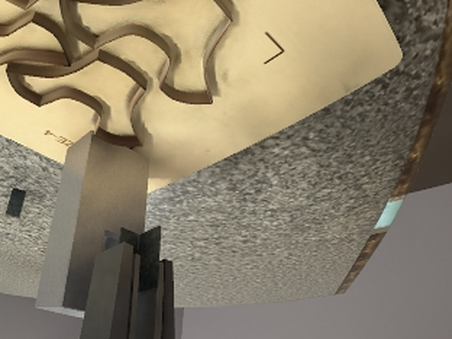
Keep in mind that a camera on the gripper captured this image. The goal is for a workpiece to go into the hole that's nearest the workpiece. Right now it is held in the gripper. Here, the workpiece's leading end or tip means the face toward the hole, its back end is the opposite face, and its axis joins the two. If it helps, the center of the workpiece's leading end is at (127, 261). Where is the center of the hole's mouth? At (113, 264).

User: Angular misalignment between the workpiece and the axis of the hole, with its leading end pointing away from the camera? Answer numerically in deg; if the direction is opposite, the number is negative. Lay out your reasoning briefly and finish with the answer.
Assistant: If it were straight, the workpiece would be seen about 39° from end-on
It's seen about 43° from end-on
Its back end leans 43 - 39 = 4° further from the camera, so its leading end points nearer to the camera
Answer: -4
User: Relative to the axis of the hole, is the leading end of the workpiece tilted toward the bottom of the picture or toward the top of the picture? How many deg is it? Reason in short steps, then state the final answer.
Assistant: Leading end at (127, 261)
10 mm back along its center line: (146, 254)
If it were straight, that would be at (145, 257)
The difference has a component of 2.8 px toward the top of the picture
At about 2.9 px/mm, that's 2.8 / 2.9 = 1.0 mm
Its back end leans asin(1.0 / 10) = 6° that way, so its leading end points toward the bottom of the picture
Answer: Down, 6°
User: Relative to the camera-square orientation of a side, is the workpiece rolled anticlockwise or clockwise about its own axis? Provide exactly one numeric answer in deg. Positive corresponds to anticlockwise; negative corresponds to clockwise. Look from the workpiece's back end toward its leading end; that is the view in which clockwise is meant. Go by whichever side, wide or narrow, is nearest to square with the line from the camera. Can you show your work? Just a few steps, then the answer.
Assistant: Across its leading end, its midline runs from (123, 294) to (130, 231)
Square to the camera, that would run from (139, 293) to (114, 230)
So it's rolled about 35° clockwise
Answer: -35
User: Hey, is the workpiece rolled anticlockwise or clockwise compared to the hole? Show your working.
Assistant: Across its leading end, its midline runs from (123, 294) to (130, 231)
Matched to the hole, that would run from (125, 294) to (128, 231)
So it's rolled about 4° clockwise
Answer: Clockwise
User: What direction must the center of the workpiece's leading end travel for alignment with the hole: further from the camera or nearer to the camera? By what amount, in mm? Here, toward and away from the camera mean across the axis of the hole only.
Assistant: Further, 9.1 mm
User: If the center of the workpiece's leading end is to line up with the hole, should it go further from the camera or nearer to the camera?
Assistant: Further
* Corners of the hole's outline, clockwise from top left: (105, 229), (128, 237), (121, 299), (96, 293)
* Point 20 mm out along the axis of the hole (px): (144, 257)
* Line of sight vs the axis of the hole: 37°
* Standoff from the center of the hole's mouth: 20.5 mm
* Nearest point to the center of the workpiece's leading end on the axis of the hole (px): (145, 256)
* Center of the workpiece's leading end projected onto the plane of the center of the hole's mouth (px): (95, 268)
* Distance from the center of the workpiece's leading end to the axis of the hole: 9.1 mm
